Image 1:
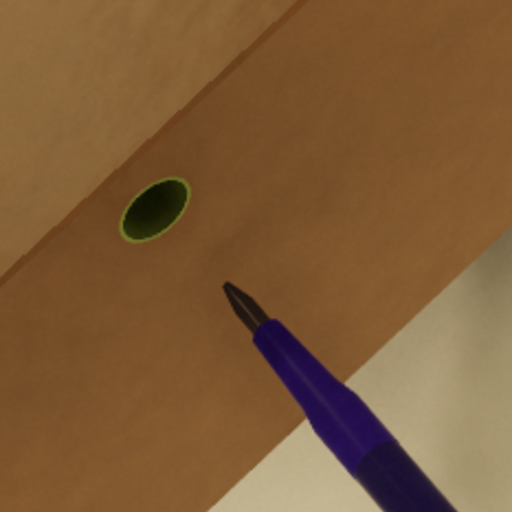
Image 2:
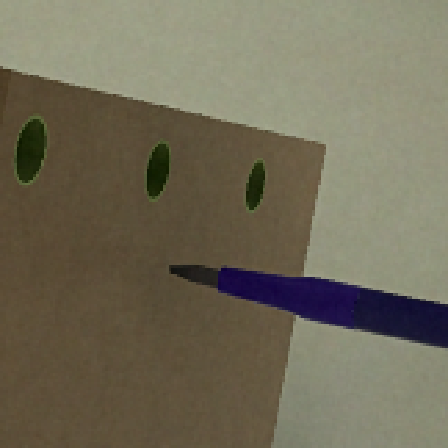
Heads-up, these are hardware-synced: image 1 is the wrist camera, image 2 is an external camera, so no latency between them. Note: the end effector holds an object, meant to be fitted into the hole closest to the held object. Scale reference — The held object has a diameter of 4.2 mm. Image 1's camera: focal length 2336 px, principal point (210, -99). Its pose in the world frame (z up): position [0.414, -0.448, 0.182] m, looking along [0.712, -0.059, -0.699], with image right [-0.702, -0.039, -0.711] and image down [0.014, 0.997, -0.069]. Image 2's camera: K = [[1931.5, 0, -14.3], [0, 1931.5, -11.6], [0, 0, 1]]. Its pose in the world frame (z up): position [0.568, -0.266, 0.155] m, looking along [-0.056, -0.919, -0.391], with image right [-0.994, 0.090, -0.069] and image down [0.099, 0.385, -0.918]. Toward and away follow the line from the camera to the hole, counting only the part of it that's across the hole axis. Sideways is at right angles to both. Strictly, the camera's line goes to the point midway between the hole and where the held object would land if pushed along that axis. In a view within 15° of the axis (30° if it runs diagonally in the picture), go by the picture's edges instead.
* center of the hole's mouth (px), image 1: (155, 210)
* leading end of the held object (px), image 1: (226, 285)
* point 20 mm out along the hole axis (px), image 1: (310, 394)
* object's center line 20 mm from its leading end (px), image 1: (381, 466)
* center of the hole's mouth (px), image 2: (158, 170)
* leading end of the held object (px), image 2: (170, 268)
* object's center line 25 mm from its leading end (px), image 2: (417, 320)
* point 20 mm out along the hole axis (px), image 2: (348, 209)
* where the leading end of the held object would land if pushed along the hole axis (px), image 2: (139, 261)
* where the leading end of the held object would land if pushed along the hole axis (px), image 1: (202, 256)

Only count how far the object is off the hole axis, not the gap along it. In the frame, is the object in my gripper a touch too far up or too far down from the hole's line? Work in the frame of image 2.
down

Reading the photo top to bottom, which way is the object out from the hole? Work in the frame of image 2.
Toward the bottom
